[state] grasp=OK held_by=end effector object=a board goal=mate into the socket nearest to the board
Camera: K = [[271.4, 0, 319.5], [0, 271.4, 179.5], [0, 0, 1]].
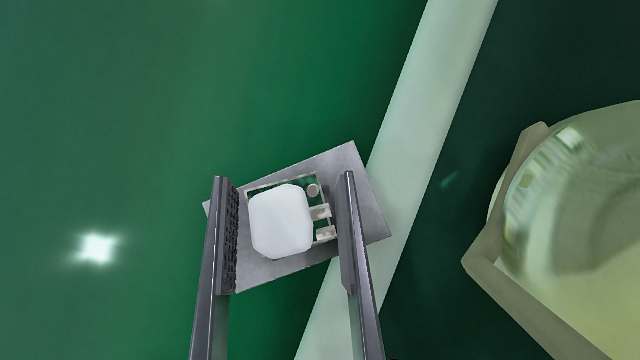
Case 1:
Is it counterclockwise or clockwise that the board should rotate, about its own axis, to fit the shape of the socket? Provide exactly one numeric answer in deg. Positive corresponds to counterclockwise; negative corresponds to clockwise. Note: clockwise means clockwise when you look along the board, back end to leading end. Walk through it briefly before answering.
Across its leading end, its midline runs from (281, 180) to (299, 246)
Matched to the socket, that would run from (277, 181) to (304, 245)
So it's rolled about 7° clockwise
Answer: 7
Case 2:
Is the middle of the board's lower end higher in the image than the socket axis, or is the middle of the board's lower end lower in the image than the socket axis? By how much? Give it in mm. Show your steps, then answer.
Leading end at (290, 213), socket at (294, 216)
Gap along the axis ≈ 8.6 mm
Pushed straight in, it lands at (294, 211)
Its miss has a component of 5.1 px toward the top of the picture
Scale that way ≈ 1.73 px/mm
Offset = 5.1 / 1.73 = 2.9 mm
Answer: 2.9 mm higher
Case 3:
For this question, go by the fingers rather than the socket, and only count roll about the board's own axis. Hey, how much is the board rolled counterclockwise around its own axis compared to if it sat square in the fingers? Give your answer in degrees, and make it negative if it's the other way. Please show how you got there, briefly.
Across its leading end, its midline runs from (281, 180) to (299, 246)
Square in the fingers, that would run from (289, 178) to (292, 247)
So it's rolled about 13° counterclockwise
Answer: 13
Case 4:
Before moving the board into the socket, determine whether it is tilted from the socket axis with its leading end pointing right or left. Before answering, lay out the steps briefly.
Leading end at (290, 213)
20 mm back along its center line: (286, 221)
If it were straight, that would be at (281, 218)
The difference has a component of 4.6 px right
At about 2.07 px/mm, that's 4.6 / 2.07 = 2.2 mm
Its back end leans asin(2.2 / 20) = 6° that way, so its leading end points left
Answer: Left
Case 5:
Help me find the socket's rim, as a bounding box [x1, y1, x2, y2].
[247, 170, 342, 262]
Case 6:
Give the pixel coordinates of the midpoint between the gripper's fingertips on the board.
(286, 183)
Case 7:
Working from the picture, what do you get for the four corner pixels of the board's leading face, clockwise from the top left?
(244, 189), (319, 170), (337, 237), (262, 256)
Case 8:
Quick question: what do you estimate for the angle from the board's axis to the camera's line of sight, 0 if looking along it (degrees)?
12
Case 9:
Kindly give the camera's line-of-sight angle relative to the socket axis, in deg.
14
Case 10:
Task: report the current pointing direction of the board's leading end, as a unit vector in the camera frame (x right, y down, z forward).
[0.00, -0.05, 1.00]
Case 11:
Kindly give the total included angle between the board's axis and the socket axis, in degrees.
7
